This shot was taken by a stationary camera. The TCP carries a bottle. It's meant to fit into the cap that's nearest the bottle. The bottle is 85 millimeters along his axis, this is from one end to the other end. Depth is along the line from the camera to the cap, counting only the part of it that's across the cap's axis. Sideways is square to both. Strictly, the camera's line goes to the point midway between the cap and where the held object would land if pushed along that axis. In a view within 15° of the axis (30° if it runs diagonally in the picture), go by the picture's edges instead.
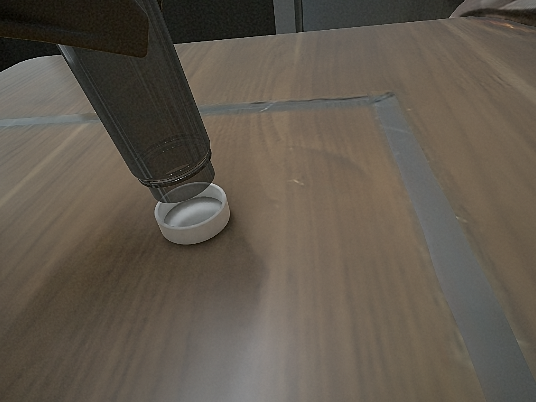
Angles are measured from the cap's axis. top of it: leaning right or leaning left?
left
